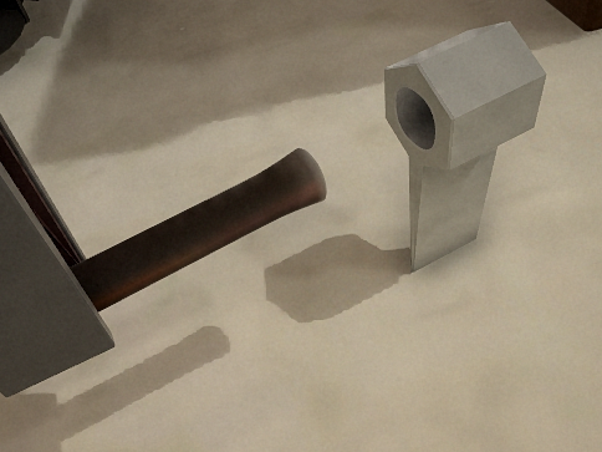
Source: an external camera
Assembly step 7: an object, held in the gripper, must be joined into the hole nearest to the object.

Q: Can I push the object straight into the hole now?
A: No. Move the object 1.0 mm toward the top of the picture and 1.2 mm away from the viewer. Then push it straight in.
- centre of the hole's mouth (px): (414, 118)
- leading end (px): (315, 171)
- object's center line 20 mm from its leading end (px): (229, 215)
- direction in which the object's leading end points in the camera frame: [0.88, -0.46, 0.16]
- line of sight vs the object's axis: 73°
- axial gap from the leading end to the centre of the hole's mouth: 25.2 mm
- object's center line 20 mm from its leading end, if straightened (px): (228, 213)
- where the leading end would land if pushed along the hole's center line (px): (419, 122)
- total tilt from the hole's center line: 1°
